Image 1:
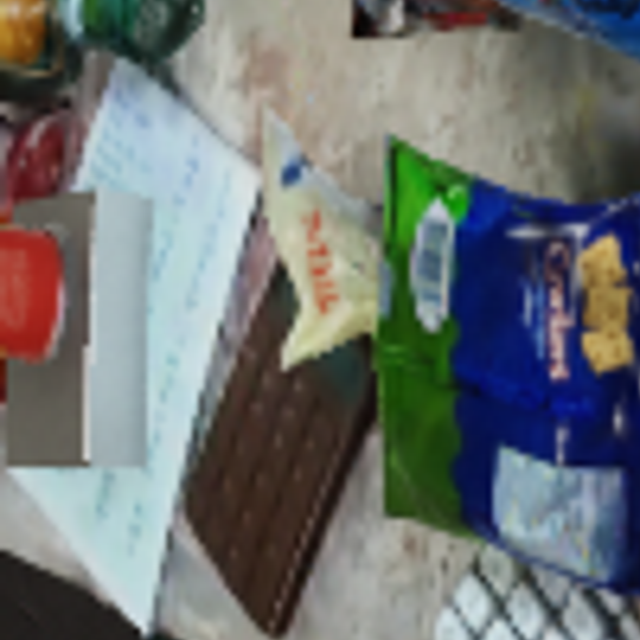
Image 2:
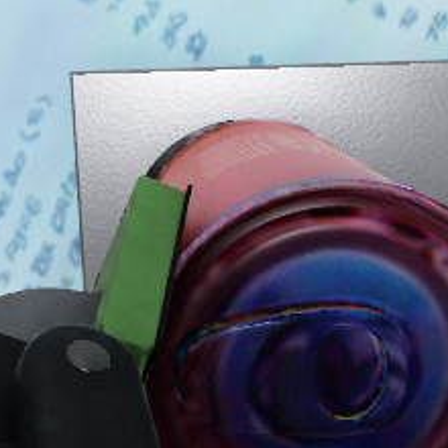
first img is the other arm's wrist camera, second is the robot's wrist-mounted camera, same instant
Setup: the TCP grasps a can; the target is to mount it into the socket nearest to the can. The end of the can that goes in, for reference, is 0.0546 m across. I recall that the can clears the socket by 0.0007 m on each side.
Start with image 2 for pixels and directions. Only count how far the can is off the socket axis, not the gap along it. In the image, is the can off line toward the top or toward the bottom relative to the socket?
Toward the top

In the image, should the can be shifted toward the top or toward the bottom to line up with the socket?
Toward the bottom

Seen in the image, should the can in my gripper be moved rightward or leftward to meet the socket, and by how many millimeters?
Leftward, 3 mm

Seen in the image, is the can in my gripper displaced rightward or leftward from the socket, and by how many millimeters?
Rightward, 3 mm

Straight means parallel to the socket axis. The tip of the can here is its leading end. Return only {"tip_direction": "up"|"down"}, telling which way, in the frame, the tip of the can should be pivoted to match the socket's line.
{"tip_direction": "down"}

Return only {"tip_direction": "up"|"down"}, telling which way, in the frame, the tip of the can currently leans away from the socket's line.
{"tip_direction": "up"}

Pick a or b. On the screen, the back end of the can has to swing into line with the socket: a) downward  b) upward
b
